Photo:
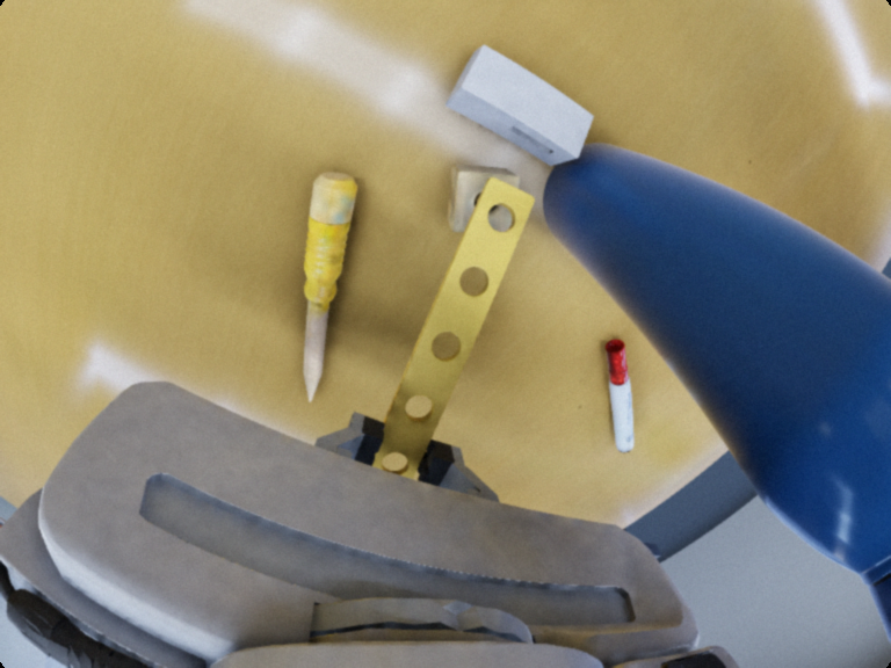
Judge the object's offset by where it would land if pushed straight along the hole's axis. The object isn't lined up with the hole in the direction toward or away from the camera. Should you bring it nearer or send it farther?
Farther
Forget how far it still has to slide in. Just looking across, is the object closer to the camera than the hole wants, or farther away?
closer
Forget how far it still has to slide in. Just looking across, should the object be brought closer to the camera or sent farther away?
farther away
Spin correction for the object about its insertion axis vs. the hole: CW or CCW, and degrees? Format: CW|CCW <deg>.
CW 7
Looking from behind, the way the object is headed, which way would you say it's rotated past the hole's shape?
Counterclockwise.
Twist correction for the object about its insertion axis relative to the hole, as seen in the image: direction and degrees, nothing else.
clockwise 7°
